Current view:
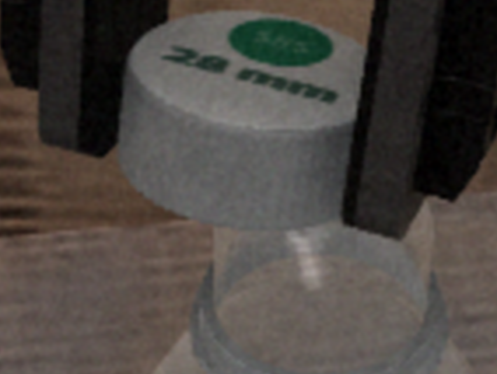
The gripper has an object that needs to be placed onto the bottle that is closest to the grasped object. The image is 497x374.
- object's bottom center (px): (248, 163)
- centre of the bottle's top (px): (324, 222)
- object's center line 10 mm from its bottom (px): (256, 88)
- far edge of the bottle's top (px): (323, 151)
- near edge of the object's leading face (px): (247, 232)
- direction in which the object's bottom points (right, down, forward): [-0.13, 0.86, 0.49]
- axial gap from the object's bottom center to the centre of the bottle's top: 4.8 mm

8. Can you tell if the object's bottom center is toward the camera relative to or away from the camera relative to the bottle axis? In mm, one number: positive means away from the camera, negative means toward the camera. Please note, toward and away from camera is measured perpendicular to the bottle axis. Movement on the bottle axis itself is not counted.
5.2

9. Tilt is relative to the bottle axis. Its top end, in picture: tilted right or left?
right

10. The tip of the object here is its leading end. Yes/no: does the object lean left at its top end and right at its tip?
no

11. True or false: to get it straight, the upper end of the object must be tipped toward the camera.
True

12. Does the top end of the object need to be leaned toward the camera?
Yes
